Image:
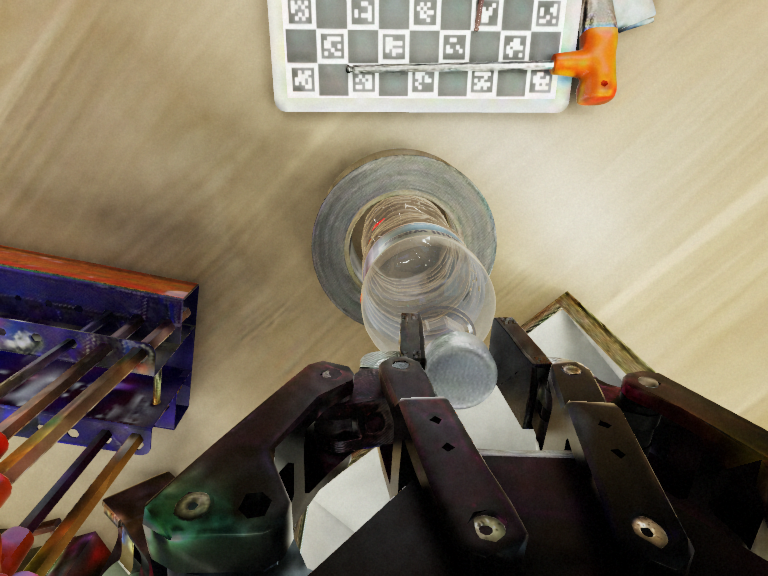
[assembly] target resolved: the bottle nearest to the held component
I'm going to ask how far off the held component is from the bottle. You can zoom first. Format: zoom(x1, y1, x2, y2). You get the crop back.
zoom(390, 300, 510, 420)
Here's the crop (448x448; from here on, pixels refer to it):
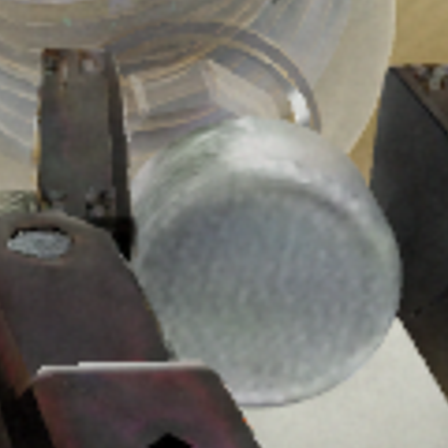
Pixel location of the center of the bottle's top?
[193, 184]
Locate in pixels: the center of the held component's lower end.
[245, 238]
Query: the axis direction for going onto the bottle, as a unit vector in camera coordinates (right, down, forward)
[-0.03, -0.35, 0.93]
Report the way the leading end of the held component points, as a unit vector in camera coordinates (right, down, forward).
[-0.03, -0.38, 0.93]
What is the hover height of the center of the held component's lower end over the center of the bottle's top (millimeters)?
10 mm
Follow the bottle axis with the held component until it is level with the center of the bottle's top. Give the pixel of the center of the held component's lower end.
[228, 187]
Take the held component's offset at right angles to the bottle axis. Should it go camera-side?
Yes.
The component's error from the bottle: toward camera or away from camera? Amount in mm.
Away from camera, 2 mm.
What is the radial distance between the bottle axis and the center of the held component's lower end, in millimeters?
4 mm
